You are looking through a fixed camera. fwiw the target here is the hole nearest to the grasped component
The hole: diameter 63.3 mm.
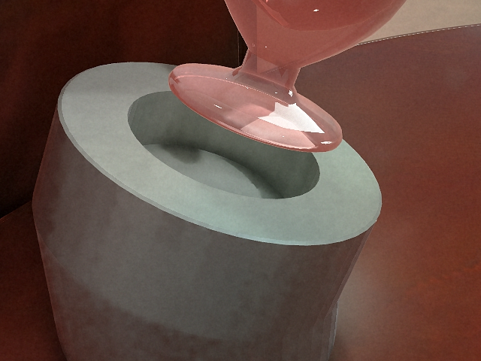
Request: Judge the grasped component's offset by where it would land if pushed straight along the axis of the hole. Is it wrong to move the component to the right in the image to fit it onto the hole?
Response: Yes
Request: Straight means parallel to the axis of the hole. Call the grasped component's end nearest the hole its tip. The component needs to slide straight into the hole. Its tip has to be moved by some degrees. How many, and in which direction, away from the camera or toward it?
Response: 7 degrees, away from the camera.
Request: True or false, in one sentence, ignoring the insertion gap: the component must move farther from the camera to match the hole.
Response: False, it must not move farther from the camera.
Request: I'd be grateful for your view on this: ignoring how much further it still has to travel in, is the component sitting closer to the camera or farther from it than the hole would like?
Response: farther
